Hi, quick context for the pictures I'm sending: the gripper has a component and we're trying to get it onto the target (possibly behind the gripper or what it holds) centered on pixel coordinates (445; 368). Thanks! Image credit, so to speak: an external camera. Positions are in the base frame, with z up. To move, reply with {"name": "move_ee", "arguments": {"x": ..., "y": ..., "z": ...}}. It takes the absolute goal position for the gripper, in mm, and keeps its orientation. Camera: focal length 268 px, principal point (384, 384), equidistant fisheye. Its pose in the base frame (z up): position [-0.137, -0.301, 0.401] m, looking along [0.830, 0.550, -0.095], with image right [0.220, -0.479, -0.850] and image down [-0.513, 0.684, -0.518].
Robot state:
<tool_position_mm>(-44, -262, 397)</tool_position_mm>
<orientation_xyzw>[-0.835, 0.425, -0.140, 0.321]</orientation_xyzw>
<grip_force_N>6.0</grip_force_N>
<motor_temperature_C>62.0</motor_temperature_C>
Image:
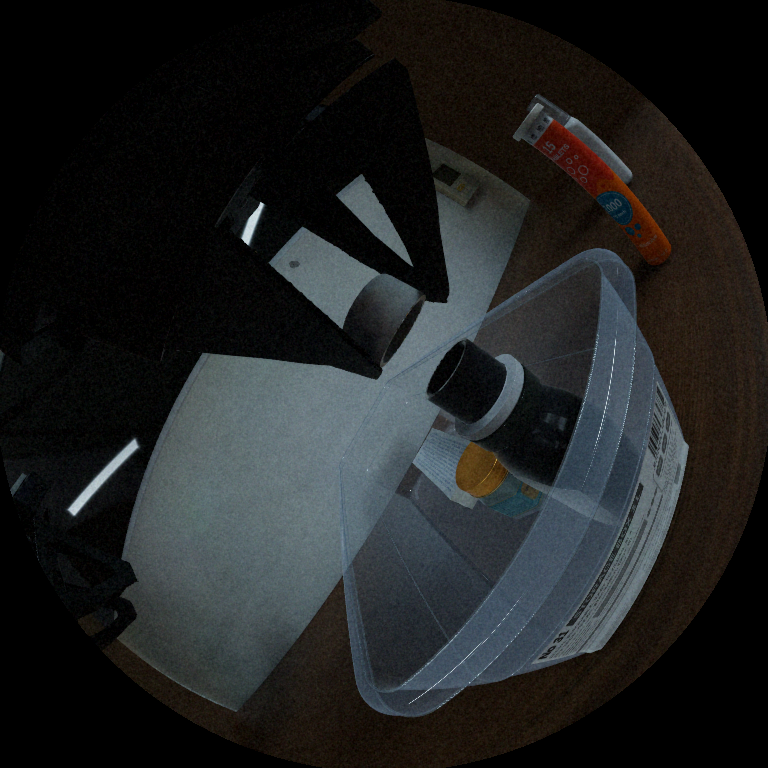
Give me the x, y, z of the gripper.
(-44, -262, 397)
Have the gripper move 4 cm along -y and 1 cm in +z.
{"name": "move_ee", "arguments": {"x": -44, "y": -302, "z": 407}}
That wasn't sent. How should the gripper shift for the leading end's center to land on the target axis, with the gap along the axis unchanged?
{"name": "move_ee", "arguments": {"x": -59, "y": -265, "z": 397}}
